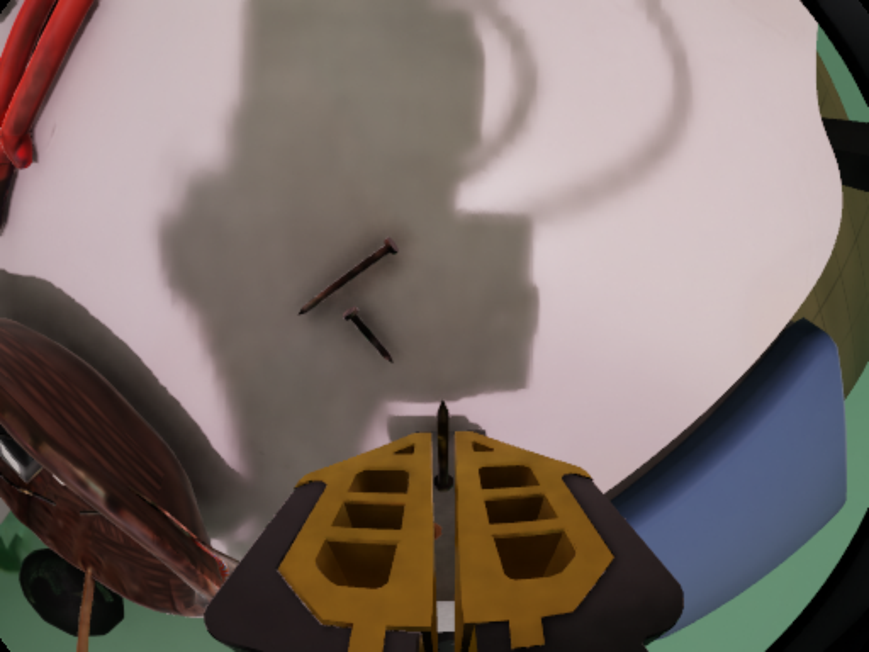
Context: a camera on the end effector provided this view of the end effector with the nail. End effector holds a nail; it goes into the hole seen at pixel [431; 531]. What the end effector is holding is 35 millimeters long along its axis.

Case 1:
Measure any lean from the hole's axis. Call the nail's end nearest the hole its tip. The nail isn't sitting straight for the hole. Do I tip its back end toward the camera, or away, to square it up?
Away

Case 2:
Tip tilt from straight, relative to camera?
7° away from the camera.

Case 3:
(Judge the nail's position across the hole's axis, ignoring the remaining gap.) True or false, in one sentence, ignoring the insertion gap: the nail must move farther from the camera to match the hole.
False, it must not move farther from the camera.

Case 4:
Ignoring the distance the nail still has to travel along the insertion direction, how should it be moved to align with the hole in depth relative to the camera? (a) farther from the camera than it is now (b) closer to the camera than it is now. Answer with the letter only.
b
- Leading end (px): (443, 483)
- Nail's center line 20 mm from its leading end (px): (443, 441)
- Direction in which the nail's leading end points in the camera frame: [0.02, 0.84, 0.54]
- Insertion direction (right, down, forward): [0.02, 0.90, 0.44]
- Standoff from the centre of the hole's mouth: 20.9 mm
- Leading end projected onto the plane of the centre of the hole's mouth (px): (443, 522)
